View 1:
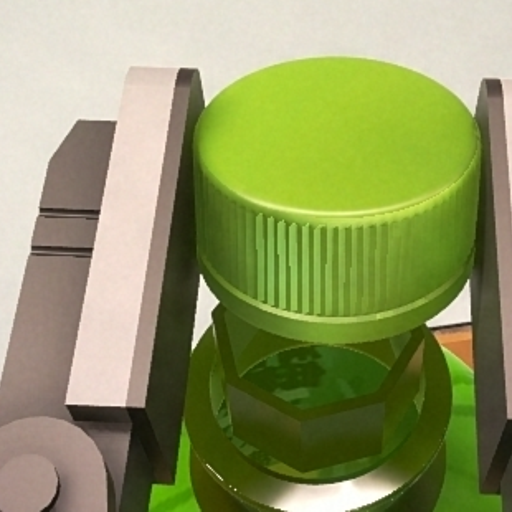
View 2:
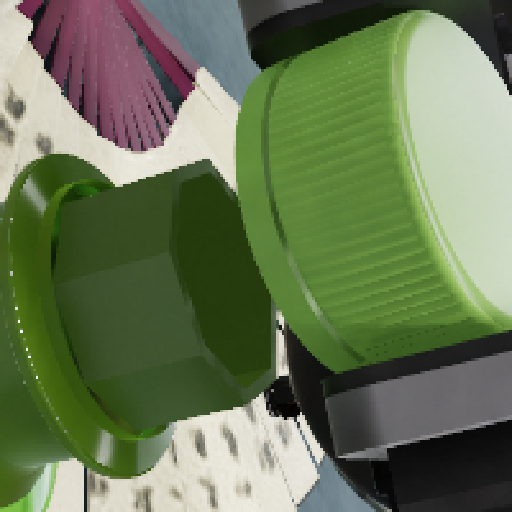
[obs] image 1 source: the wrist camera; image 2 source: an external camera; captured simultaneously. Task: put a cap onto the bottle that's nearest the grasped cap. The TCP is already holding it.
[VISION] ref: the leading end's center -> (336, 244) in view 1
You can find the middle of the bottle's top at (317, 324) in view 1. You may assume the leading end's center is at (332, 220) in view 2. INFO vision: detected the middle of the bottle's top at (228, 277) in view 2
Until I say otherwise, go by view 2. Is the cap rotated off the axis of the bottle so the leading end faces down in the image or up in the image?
Down

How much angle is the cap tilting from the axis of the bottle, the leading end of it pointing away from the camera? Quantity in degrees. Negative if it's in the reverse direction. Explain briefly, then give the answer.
If it were straight, the cap would be seen about 74° from end-on
It's seen about 62° from end-on
Its tail end leans 74 - 62 = 12° towards the camera, so its leading end points away from the camera
=> 12

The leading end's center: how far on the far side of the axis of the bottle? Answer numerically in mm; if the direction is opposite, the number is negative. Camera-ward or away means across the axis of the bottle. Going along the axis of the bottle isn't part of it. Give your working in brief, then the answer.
View 2: leading end at (332, 220), bottle at (228, 277)
View 1: leading end at (336, 244), bottle at (317, 324)
Let g be the gap along the axis, d the offset away from view 2's camera, and s the offset downward in view 2
s ≈ -2.5 mm
In view 2 it looks 10.6 mm out along the axis: 0.93 g + 0.37 d = 10.6
In view 1 it looks 8.6 mm out along the axis: 0.55 g - 0.83 d - 0.12 s = 8.6
Solving: g = 12.2 mm, d = -1.9 mm
=> -1.9

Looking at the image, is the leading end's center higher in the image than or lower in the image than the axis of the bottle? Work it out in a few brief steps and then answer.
Leading end at (332, 220), bottle at (228, 277)
Gap along the axis ≈ 12.2 mm
Pushed straight on, it lands at (214, 254)
Its miss has a component of 25.8 px up in the image
Scale that way ≈ 10.51 px/mm
Offset = 25.8 / 10.51 = 2.5 mm
=> Higher
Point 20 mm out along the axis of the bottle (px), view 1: (316, 216)
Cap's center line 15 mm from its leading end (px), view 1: (337, 132)
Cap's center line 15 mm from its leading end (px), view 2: (476, 169)
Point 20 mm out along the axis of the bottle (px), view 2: (424, 221)
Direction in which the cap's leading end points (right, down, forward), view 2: [-0.70, 0.30, 0.64]
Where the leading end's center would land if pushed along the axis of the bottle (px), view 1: (335, 307)

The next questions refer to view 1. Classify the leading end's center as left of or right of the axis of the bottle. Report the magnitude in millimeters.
Right, 2.1 mm

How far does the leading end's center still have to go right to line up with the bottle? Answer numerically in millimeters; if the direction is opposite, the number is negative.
-2.1
